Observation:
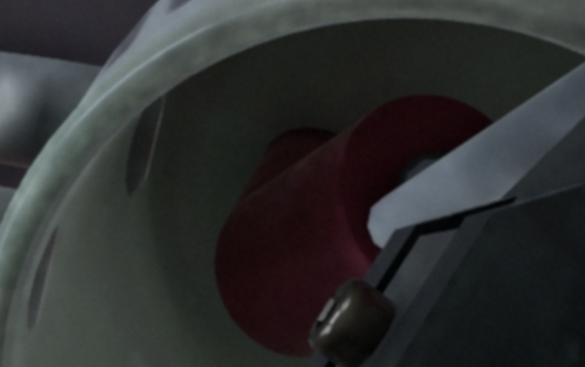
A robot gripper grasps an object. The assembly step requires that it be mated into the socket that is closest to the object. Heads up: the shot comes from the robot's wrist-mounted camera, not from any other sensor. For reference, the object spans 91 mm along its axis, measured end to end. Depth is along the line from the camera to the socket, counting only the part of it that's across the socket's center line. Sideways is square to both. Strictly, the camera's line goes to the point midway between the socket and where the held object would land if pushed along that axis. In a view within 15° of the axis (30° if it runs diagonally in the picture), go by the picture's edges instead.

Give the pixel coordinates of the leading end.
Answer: (392, 227)
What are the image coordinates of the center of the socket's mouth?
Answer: (438, 196)
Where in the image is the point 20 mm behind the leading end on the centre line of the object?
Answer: (474, 175)
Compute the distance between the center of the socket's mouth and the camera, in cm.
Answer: 19.0 cm
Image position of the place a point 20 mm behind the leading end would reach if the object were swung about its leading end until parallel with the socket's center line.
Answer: (474, 184)
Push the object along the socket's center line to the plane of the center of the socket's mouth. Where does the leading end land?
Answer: (388, 229)
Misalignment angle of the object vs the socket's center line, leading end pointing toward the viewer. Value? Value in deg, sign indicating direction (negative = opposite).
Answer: 1
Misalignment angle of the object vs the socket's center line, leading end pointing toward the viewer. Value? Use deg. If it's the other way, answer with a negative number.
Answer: 1
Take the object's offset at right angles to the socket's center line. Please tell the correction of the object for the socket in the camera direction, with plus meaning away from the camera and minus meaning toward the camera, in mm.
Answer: +7.5 mm
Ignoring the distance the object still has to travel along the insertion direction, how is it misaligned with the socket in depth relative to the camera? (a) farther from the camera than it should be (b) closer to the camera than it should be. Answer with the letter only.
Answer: b
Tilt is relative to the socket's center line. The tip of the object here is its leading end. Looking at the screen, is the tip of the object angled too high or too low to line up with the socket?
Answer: Too low
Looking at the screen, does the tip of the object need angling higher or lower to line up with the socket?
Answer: Higher
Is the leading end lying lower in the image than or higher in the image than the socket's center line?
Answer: lower
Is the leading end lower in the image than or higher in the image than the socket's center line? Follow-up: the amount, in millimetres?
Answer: 0.7 mm lower
